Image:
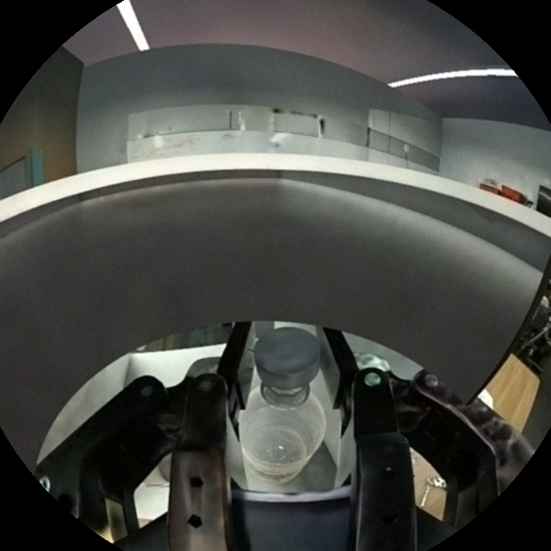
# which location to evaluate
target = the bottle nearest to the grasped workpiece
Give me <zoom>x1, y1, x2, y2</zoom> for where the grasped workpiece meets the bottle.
<zoom>220, 300, 340, 420</zoom>
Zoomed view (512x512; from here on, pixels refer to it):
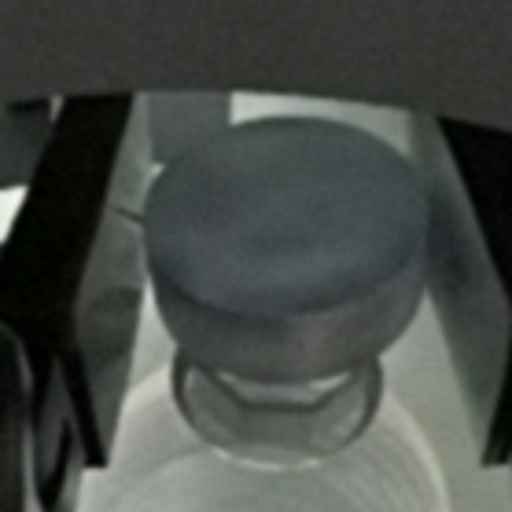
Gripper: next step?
Swing the grasped workpiece's rear end 6° to the right, pivoting on its leading end. Move the grasped workpiece 5.3 mm away from the viewer. Then slide it straight on.
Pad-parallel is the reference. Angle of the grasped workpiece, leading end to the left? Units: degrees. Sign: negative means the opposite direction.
-2
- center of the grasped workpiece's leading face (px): [288, 277]
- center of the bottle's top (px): [281, 341]
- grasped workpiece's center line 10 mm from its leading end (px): [284, 211]
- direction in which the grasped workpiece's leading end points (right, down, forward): [0.08, 0.90, 0.44]
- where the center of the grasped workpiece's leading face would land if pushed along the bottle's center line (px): [276, 376]
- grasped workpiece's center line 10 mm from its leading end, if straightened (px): [295, 213]
